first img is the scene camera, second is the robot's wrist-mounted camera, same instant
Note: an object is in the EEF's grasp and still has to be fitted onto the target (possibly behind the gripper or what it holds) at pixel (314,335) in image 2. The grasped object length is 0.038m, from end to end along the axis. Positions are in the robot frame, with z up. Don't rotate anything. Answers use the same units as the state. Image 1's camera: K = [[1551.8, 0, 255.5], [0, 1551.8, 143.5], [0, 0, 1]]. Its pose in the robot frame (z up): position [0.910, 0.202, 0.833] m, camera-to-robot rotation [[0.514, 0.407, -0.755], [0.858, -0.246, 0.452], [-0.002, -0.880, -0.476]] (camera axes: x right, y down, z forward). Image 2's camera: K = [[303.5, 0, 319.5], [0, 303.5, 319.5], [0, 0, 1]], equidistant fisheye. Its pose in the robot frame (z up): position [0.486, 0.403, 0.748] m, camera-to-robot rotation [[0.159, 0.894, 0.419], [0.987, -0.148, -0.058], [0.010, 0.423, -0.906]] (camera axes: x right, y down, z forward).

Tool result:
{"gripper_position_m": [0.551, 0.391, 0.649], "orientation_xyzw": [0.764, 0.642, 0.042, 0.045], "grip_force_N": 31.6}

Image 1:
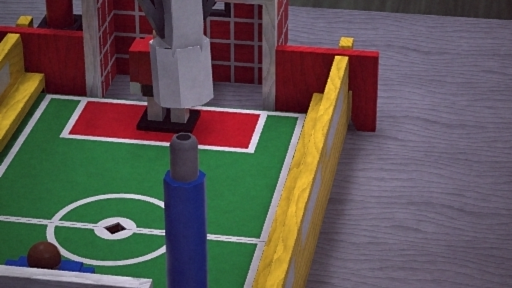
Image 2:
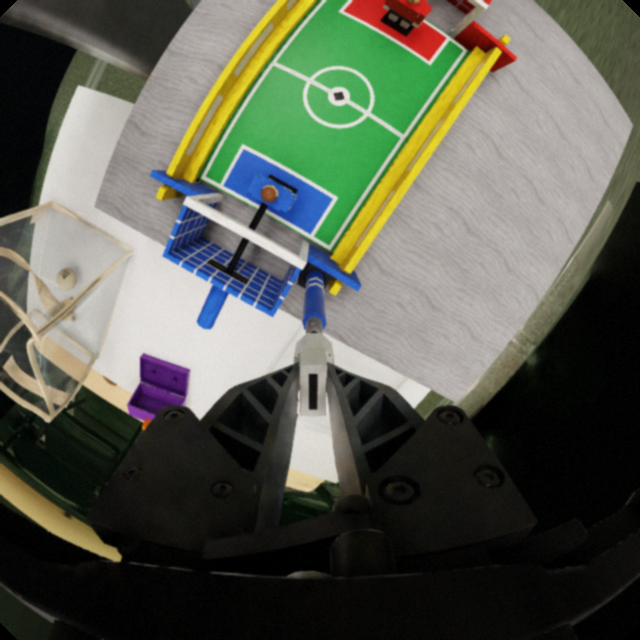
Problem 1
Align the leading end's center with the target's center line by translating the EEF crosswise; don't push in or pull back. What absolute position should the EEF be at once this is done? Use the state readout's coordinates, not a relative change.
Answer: [0.550, 0.391, 0.649]

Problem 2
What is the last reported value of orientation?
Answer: [0.764, 0.642, 0.042, 0.045]
